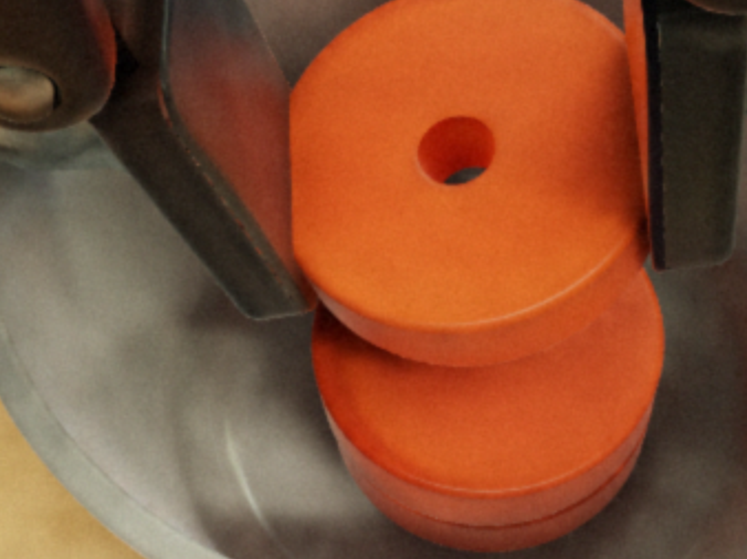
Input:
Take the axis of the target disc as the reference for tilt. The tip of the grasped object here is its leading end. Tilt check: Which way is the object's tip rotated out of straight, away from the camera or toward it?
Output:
The tip is rotated 5.1° away from the camera.
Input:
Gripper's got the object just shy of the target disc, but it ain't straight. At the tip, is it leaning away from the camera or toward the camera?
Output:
Away
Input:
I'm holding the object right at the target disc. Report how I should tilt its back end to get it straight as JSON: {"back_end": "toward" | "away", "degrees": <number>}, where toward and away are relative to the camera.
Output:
{"back_end": "away", "degrees": 5.1}
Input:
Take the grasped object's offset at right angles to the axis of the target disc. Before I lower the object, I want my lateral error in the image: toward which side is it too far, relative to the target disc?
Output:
The left.
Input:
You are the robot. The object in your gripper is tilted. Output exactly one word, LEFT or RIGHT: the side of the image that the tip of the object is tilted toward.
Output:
RIGHT
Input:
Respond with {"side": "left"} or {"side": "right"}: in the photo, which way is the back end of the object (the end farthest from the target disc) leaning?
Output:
{"side": "left"}
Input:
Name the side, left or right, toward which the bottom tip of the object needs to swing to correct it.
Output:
left
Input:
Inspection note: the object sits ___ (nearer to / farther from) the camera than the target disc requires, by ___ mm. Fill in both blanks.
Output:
Farther from, 9 mm
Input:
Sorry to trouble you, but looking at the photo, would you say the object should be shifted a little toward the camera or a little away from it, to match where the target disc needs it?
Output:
toward
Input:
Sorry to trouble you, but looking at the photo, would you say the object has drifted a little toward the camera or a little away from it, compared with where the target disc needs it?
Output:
away
